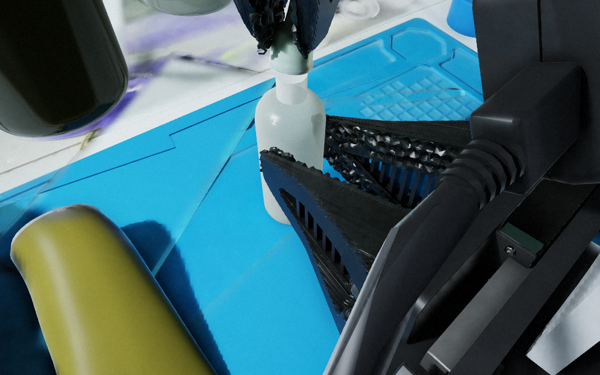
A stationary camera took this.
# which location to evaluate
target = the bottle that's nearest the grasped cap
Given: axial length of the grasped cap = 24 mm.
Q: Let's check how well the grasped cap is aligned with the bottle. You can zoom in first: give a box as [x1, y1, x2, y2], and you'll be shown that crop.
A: [240, 40, 340, 140]
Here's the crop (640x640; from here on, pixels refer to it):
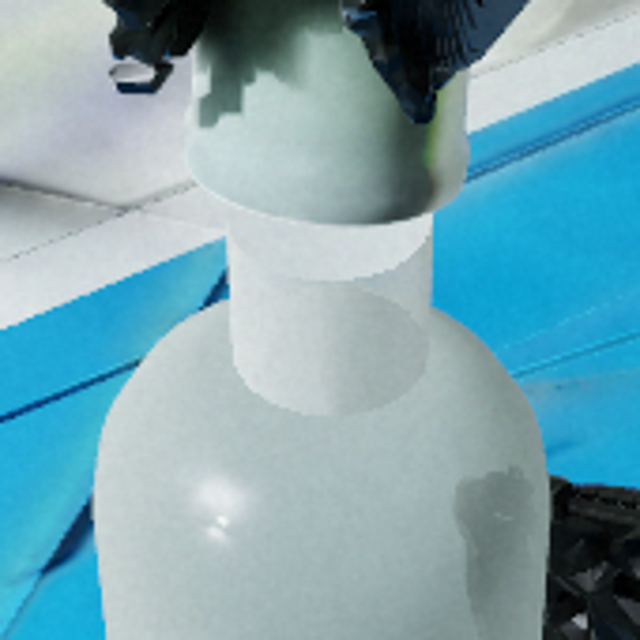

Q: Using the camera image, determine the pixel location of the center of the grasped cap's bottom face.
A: [325, 162]

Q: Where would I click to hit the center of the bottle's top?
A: [330, 214]

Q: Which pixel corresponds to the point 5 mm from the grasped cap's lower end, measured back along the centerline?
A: [331, 69]

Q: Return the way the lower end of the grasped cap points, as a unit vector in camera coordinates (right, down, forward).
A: [-0.08, 0.75, 0.66]

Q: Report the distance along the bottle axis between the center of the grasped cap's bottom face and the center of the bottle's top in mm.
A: 3.2 mm

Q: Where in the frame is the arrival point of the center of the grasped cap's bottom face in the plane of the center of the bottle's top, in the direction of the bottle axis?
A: [326, 213]

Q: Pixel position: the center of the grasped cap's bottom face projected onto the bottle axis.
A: [329, 162]

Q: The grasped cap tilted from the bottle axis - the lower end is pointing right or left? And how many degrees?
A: left, 4.7 degrees

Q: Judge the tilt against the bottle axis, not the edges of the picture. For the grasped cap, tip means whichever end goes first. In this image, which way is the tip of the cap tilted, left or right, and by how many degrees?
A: Left, 4.7 degrees

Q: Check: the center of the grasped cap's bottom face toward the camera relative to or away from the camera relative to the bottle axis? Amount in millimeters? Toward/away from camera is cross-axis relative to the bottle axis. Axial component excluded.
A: away, 0.1 mm

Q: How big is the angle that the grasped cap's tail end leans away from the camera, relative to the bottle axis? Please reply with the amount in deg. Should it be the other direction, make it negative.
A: +11.6
